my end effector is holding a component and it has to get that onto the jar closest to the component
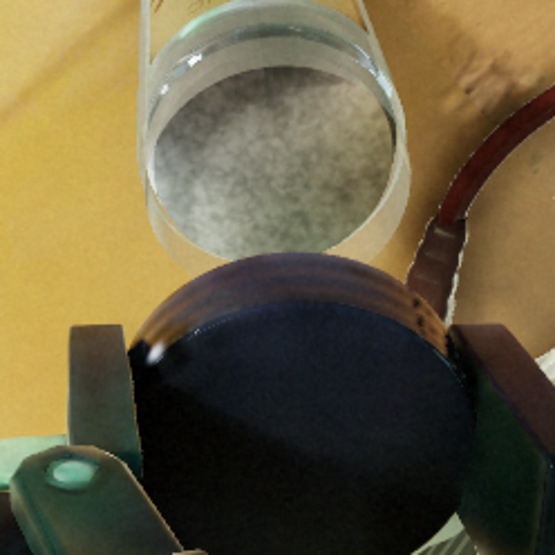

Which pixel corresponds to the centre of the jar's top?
(271,163)
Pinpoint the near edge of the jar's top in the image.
(255,52)
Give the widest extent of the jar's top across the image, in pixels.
242
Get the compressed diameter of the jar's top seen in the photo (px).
211
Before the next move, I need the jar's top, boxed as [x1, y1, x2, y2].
[153, 53, 392, 264]
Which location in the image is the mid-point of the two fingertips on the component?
(280,389)
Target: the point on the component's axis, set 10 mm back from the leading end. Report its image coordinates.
(293,444)
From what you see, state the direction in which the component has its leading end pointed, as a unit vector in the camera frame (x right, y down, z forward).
[0.08, -0.52, 0.85]
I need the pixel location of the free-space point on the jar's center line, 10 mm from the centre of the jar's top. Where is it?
(276,194)
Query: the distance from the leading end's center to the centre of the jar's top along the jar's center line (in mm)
43
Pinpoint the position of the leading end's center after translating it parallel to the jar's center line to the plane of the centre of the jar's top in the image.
(264,235)
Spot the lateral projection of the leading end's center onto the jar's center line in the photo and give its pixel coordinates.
(297,318)
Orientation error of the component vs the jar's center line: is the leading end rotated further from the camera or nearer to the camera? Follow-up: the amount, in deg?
2 degrees further
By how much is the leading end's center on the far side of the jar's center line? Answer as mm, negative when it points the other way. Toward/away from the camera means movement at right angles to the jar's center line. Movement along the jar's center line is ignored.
12
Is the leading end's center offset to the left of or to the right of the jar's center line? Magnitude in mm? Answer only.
3 mm left
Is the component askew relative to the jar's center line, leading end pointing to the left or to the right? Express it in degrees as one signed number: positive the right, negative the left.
0
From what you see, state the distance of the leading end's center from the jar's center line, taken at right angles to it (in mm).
13
